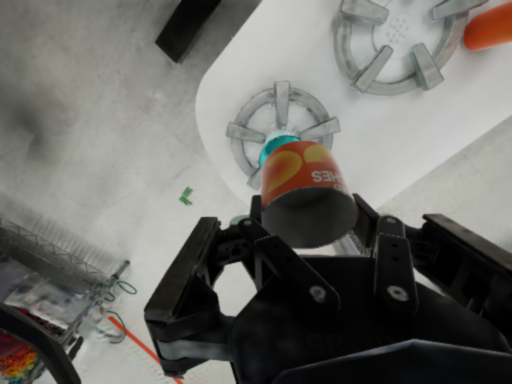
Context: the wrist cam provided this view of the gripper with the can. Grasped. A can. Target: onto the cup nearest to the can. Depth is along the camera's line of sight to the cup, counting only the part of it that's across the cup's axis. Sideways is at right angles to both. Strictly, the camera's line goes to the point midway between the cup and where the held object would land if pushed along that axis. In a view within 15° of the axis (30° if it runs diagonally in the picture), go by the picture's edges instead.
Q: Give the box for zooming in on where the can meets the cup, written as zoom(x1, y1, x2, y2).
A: zoom(220, 110, 360, 250)
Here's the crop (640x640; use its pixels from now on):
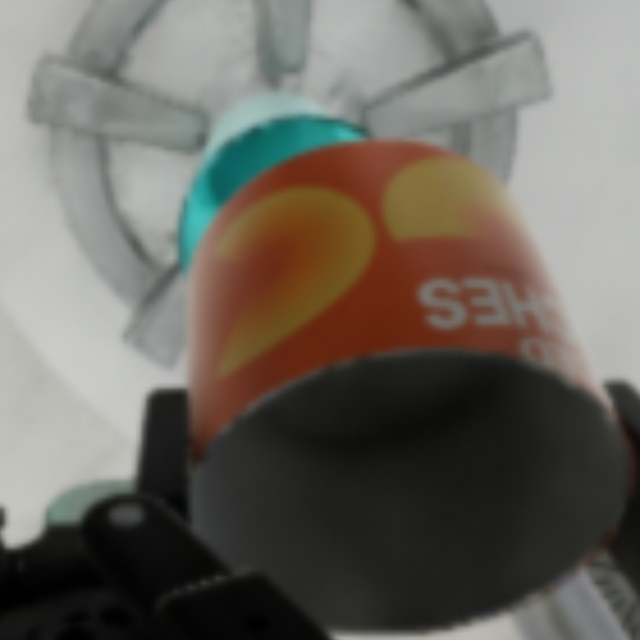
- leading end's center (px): (357, 289)
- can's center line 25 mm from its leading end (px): (375, 378)
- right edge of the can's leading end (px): (532, 235)
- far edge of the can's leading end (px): (404, 403)
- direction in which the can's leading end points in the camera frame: [0.02, -0.67, 0.74]
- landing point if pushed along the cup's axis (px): (348, 269)

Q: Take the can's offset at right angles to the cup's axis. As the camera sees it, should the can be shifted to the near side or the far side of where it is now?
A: the near side

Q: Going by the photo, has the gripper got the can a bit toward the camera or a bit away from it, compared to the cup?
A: A bit away from the camera, 10 mm.

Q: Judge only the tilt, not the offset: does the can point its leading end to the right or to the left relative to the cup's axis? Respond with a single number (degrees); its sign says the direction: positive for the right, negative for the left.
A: 7

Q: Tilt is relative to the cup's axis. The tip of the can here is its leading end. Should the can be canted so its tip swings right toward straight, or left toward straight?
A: Left

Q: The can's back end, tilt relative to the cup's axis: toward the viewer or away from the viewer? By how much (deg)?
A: away, 17 deg

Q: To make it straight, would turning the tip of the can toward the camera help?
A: No
